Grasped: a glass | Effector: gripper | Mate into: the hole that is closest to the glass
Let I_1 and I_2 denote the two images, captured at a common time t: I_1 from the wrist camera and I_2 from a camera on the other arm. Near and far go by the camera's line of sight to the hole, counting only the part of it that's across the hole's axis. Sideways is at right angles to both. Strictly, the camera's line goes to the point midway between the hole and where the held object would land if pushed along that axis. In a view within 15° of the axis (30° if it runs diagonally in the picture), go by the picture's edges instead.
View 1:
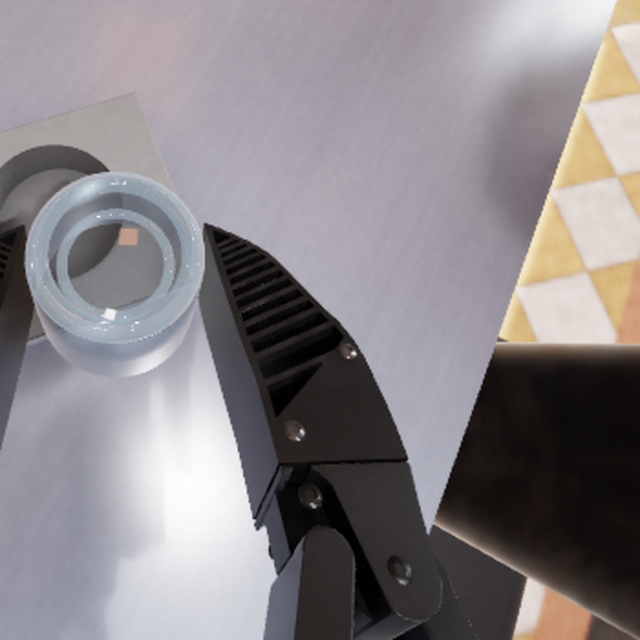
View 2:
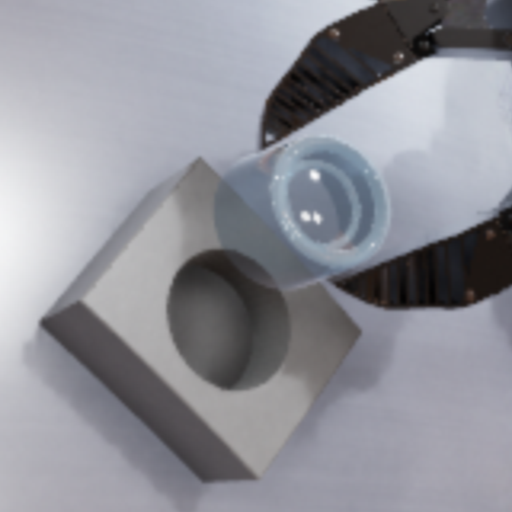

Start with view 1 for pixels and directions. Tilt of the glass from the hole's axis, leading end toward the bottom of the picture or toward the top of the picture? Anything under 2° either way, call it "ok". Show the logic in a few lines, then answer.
Leading end at (116, 294)
30 mm back along its center line: (116, 265)
If it were straight, that would be at (118, 284)
The difference has a component of 19.7 px toward the top of the picture
At about 3.83 px/mm, that's 19.7 / 3.83 = 5.1 mm
Its back end leans asin(5.1 / 30) = 10° that way, so its leading end points toward the bottom of the picture
Answer: Down
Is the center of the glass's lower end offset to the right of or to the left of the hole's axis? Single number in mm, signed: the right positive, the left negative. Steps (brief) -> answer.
Leading end at (116, 294), hole at (52, 210)
Gap along the axis ≈ 11.7 mm
Pushed straight in, it lands at (115, 297)
Its miss has a component of 65.6 px to the right
Scale that way ≈ 2.83 px/mm
Offset = 65.6 / 2.83 = 23.2 mm
Answer: 23.2
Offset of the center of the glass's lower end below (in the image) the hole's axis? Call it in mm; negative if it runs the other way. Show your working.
Leading end at (116, 294), hole at (52, 210)
Gap along the axis ≈ 11.7 mm
Pushed straight in, it lands at (115, 297)
Its miss has a component of 86.8 px toward the bottom of the picture
Scale that way ≈ 2.8 px/mm
Offset = 86.8 / 2.8 = 31.0 mm
Answer: 31.0
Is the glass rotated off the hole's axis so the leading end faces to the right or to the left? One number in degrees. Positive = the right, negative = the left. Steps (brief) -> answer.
Leading end at (116, 294)
30 mm back along its center line: (116, 265)
If it were straight, that would be at (118, 284)
The difference has a component of 3.1 px to the left
At about 3.81 px/mm, that's 3.1 / 3.81 = 0.8 mm
Its back end leans asin(0.8 / 30) = 2° that way, so its leading end points to the right
Answer: 2
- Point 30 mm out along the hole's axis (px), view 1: (41, 184)
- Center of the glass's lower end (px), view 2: (277, 220)
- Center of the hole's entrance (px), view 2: (230, 319)
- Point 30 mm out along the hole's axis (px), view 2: (276, 303)
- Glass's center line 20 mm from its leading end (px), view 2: (302, 211)
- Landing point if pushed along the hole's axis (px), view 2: (260, 228)
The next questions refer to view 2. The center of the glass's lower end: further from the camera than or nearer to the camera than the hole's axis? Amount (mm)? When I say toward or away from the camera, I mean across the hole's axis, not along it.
28.7 mm further
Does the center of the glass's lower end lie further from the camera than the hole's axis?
Yes
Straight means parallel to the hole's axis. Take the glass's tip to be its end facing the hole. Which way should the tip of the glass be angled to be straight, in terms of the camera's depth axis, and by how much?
Toward the camera, 10°
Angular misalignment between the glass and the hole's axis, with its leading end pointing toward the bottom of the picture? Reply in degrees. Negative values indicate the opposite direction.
-2
